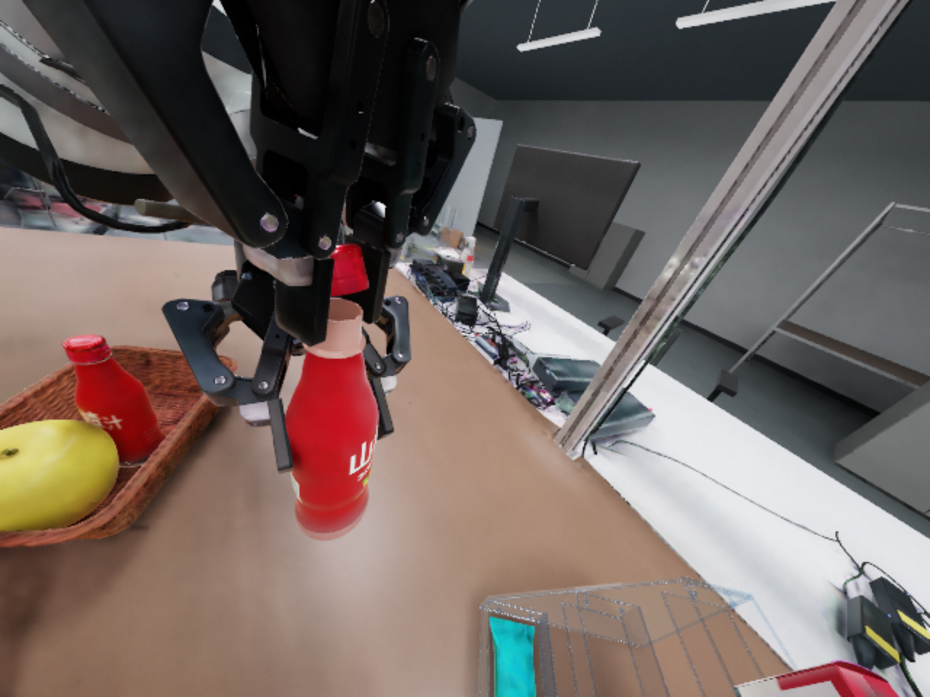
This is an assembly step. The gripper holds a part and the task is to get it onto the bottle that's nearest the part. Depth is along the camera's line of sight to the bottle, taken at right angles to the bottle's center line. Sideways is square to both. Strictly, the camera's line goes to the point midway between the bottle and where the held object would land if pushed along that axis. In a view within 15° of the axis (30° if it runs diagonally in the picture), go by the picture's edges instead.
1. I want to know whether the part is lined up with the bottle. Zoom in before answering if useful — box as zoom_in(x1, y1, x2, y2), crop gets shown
zoom_in(260, 210, 410, 360)
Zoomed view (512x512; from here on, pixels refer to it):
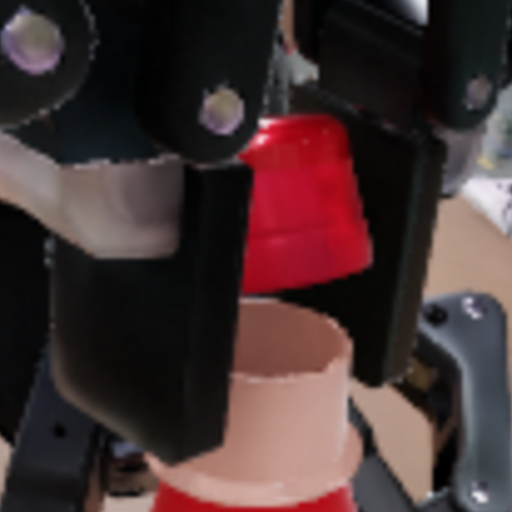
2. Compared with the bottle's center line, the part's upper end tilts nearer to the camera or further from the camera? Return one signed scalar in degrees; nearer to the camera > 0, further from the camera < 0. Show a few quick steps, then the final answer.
If it were straight, the part would be seen about 66° from end-on
It's seen about 81° from end-on
Its upper end leans 81 - 66 = 15° further from the camera, so its leading end points nearer to the camera
=> -15
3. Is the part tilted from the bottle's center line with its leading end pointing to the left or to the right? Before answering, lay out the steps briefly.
Leading end at (263, 274)
10 mm back along its center line: (244, 196)
If it were straight, that would be at (265, 201)
The difference has a component of 21.7 px to the left
At about 8.75 px/mm, that's 21.7 / 8.75 = 2.5 mm
Its upper end leans asin(2.5 / 10) = 14° that way, so its leading end points to the right
=> right
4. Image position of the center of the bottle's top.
(260, 335)
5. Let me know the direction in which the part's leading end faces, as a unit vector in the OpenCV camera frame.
[0.07, 0.92, 0.39]
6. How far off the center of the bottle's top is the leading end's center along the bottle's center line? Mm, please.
9.1 mm
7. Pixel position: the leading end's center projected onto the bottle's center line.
(261, 274)
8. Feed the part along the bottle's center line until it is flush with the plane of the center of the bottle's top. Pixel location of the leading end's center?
(261, 335)
